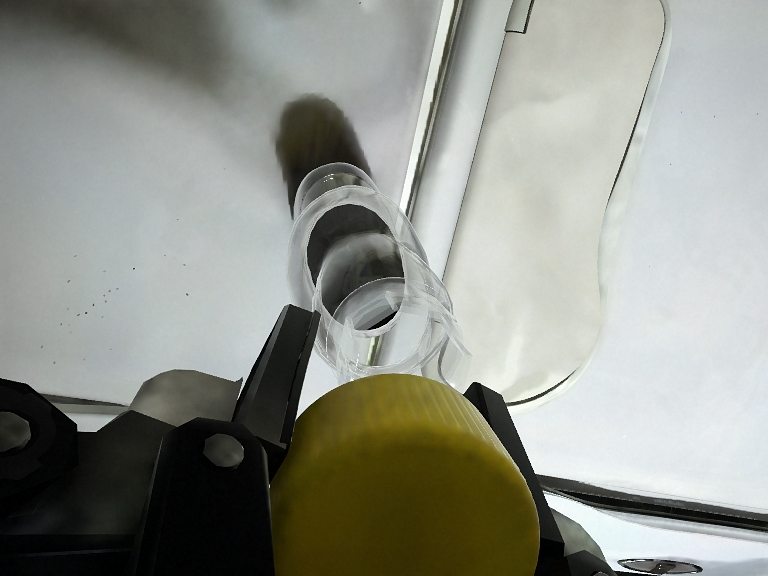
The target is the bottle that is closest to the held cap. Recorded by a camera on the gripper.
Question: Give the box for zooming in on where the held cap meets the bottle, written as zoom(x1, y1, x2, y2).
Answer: zoom(170, 186, 560, 576)
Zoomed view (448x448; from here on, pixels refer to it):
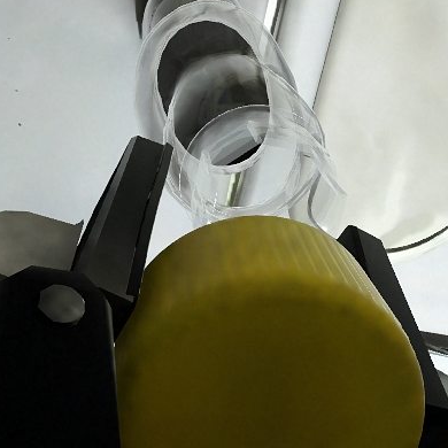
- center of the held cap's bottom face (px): (250, 338)
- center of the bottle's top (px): (271, 211)
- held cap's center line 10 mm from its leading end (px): (262, 390)
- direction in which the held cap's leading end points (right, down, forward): [-0.13, -0.20, 0.97]
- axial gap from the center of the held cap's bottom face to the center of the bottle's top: 3.05 cm
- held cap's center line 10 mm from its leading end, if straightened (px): (262, 390)
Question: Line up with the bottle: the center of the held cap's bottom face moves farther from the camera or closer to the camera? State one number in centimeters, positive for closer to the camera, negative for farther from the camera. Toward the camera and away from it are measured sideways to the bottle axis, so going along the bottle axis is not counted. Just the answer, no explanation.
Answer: 0.30
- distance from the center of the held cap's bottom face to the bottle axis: 0.98 cm
